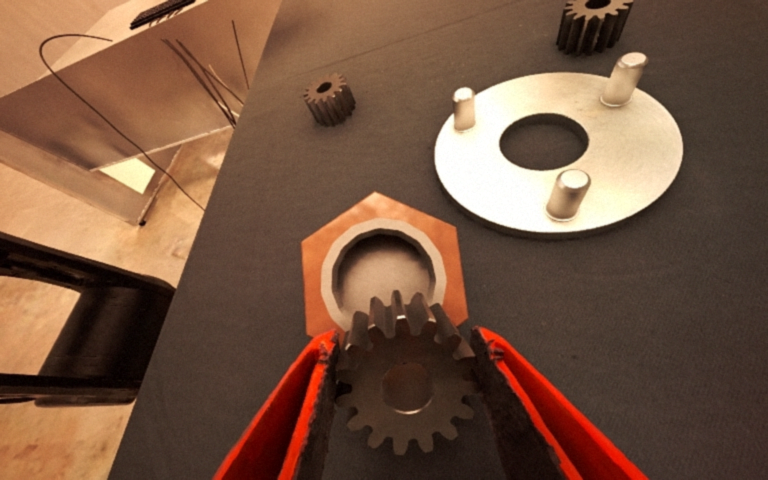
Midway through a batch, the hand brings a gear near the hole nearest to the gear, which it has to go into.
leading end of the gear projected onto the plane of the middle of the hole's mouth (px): (399, 340)
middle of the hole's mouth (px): (383, 279)
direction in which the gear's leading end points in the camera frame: [-0.02, -0.11, 0.99]
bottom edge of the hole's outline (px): (383, 334)
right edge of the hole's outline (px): (436, 279)
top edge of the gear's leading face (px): (401, 289)

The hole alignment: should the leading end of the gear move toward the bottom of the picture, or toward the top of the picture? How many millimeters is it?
up, 24.1 mm

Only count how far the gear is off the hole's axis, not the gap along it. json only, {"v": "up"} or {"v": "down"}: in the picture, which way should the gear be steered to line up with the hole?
{"v": "up"}
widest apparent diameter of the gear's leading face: 113 px
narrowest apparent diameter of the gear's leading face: 107 px

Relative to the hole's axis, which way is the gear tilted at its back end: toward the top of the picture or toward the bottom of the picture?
down

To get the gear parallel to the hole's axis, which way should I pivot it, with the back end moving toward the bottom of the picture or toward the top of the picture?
up
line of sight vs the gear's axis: 27°
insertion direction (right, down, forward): [-0.01, 0.14, 0.99]

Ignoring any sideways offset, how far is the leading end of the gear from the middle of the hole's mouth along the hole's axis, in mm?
Hard to tell when looking along the axis: probably 1 to 13 mm. A side view would settle it.
